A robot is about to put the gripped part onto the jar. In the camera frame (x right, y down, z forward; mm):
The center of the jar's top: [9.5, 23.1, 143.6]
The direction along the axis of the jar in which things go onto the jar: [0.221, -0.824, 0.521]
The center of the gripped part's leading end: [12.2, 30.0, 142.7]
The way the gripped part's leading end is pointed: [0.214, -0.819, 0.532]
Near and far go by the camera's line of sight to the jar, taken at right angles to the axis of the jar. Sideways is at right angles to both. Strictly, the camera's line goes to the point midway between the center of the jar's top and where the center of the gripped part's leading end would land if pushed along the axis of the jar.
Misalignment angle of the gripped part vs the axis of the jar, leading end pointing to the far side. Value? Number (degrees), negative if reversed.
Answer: +1
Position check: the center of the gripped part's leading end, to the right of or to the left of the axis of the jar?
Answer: right
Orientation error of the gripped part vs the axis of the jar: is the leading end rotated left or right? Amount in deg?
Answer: 0°
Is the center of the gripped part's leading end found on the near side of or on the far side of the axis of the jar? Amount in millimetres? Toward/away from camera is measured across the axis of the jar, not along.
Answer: 2.9 mm to the far side
